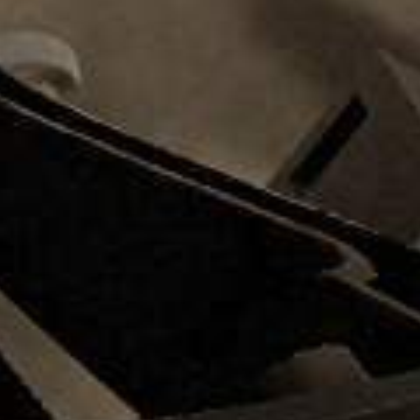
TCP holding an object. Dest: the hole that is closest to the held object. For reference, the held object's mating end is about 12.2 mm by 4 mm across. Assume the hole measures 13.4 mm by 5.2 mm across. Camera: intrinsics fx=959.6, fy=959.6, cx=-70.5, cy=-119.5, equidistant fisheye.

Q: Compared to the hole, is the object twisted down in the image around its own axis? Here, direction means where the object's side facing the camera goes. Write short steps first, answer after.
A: Across its leading end, its midline runs from (68, 85) to (73, 114)
Matched to the hole, that would run from (66, 88) to (76, 110)
So it's rolled about 15° down in the image
So: Yes
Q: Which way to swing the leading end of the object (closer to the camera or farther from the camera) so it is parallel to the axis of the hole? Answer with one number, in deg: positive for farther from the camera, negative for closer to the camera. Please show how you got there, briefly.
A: If it were straight, the object would be seen about 75° from end-on
It's seen about 62° from end-on
Its back end leans 75 - 62 = 13° closer to the camera, so its leading end points farther from the camera
So: -13
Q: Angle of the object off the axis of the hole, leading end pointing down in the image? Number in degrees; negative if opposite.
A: -10
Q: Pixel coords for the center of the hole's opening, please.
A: (327, 147)
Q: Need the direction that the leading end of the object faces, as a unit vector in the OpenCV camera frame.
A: [0.91, 0.32, 0.28]
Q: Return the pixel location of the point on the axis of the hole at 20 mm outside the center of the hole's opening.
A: (186, 73)
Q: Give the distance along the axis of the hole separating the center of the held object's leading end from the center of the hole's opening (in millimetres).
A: 29.8 mm
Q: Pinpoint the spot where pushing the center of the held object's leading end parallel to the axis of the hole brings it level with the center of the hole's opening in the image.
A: (290, 208)
